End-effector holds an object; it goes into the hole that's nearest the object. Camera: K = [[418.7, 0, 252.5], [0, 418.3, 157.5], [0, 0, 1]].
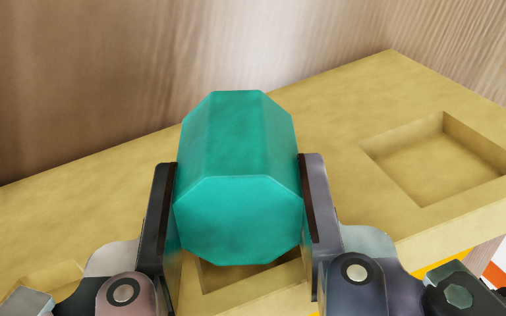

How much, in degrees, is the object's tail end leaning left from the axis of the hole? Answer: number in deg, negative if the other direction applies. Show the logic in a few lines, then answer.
Leading end at (241, 215)
30 mm back along its center line: (238, 147)
If it were straight, that would be at (216, 144)
The difference has a component of 19.5 px right
At about 3.34 px/mm, that's 19.5 / 3.34 = 5.8 mm
Its tail end leans asin(5.8 / 30) = 11° that way, so its leading end points left
Final answer: -11
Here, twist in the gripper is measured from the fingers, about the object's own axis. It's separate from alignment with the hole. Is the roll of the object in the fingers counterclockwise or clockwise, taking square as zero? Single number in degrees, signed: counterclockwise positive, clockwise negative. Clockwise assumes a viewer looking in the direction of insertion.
-1
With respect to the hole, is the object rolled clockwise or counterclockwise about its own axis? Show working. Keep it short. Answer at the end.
Across its leading end, its midline runs from (214, 216) to (268, 214)
Matched to the hole, that would run from (215, 221) to (267, 209)
So it's rolled about 15° clockwise
Final answer: clockwise
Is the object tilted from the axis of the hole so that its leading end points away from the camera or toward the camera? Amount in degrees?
8° away
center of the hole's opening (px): (245, 225)
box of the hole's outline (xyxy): [183, 172, 323, 295]
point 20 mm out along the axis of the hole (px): (230, 181)
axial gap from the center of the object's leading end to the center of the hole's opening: 4.9 mm
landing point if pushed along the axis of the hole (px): (244, 225)
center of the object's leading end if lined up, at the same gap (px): (242, 215)
